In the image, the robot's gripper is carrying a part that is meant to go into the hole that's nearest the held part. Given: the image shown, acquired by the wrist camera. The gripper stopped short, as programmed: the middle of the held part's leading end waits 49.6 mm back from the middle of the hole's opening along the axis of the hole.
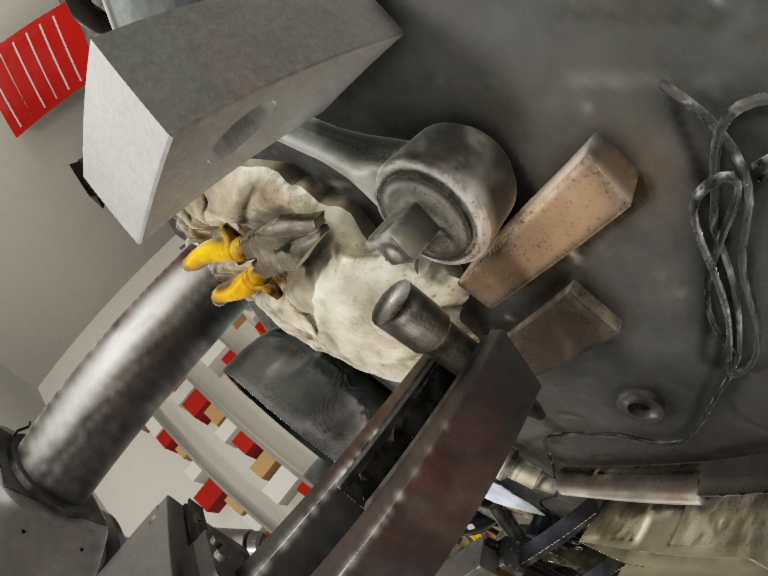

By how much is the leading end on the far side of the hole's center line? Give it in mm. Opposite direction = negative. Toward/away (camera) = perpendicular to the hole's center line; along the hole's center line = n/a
+4

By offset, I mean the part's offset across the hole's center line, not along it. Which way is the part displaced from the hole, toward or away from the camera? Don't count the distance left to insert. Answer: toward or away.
away

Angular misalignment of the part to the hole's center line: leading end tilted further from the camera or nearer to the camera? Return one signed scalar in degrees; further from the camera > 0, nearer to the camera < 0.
-3

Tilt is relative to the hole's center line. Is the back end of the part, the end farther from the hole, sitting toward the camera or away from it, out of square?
Away from it
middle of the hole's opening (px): [241, 132]
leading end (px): [390, 301]
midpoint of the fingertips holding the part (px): [488, 361]
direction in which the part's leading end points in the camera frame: [-0.74, -0.57, -0.35]
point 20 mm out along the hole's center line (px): [304, 203]
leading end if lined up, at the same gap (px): [394, 304]
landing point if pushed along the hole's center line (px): [243, 136]
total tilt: 10°
